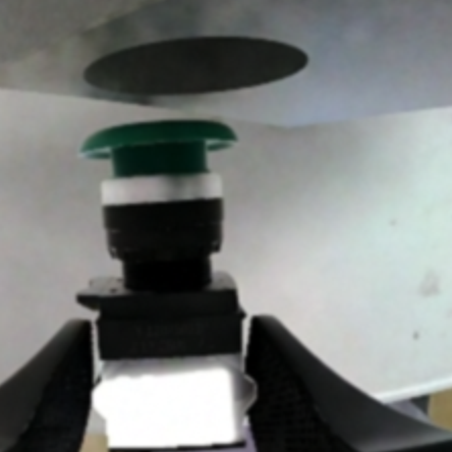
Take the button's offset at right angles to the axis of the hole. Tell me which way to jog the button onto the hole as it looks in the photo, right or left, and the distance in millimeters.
Right, 8.8 millimeters
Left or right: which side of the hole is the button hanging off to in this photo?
left
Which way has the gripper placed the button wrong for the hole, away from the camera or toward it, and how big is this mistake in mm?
Away from the camera, 25.3 mm.
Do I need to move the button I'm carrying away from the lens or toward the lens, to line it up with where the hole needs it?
I need to move it toward the lens.
